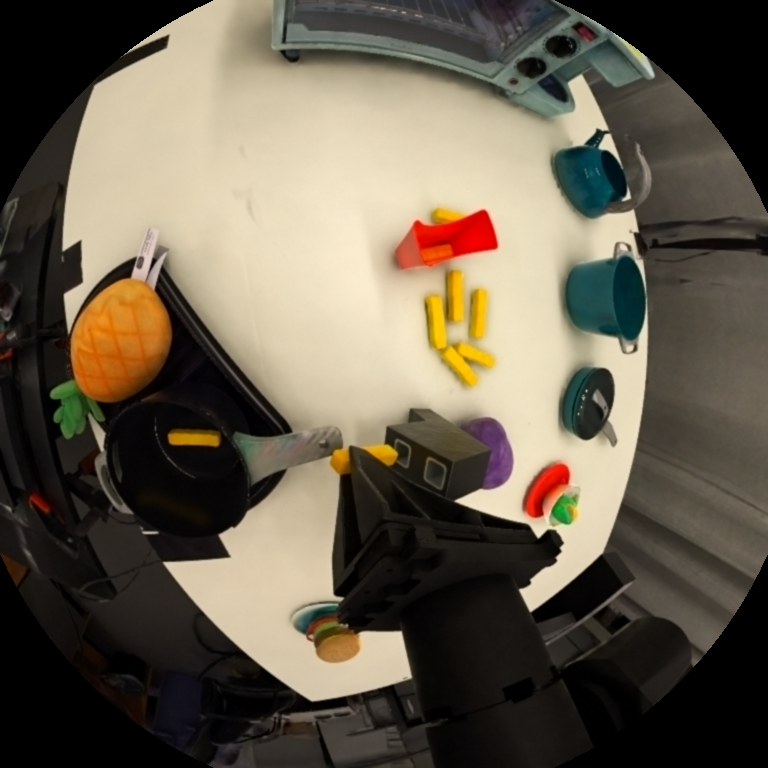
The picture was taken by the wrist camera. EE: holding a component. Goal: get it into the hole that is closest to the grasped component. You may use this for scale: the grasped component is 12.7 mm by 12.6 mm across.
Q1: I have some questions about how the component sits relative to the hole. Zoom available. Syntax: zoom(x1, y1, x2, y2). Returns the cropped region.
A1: zoom(340, 400, 440, 500)
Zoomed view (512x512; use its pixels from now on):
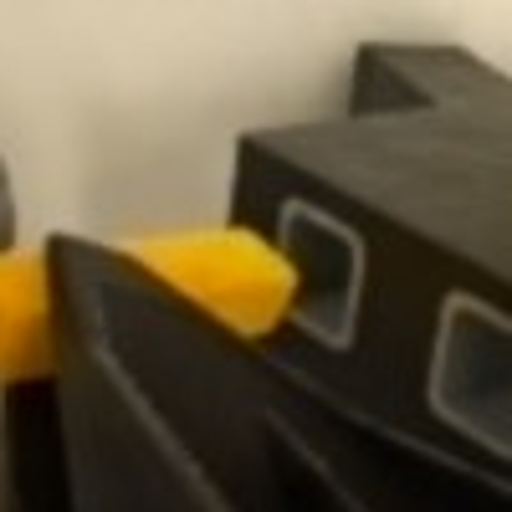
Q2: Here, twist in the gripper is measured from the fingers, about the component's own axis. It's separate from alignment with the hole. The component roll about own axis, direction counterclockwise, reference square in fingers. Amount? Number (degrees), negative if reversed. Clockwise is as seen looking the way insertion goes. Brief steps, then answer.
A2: Across its leading end, its midline runs from [252, 309] to [281, 251]
Square in the fingers, that would run from [250, 307] to [283, 253]
So it's rolled about 5° counterclockwise
Final answer: 5
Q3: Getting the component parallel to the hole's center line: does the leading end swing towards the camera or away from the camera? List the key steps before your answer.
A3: Leading end at [266, 280]
30 mm back along its center line: [115, 304]
If it were straight, that would be at [86, 315]
The difference has a component of 25.6 px towards the camera
At about 3.77 px/mm, that's 25.6 / 3.77 = 6.8 mm
Its tail end leans asin(6.8 / 30) = 13° that way, so its leading end points away from the camera
Final answer: Towards
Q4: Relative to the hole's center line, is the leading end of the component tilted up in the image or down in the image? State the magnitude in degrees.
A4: 1° down
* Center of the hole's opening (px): [316, 273]
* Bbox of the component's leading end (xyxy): [227, 229, 307, 332]
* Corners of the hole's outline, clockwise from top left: [290, 206], [357, 245], [342, 341], [278, 299]
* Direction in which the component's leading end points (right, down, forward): [0.67, 0.08, 0.74]
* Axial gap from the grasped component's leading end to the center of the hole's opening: 9.4 mm
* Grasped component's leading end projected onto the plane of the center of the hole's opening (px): [317, 270]
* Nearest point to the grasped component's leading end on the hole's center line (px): [265, 283]
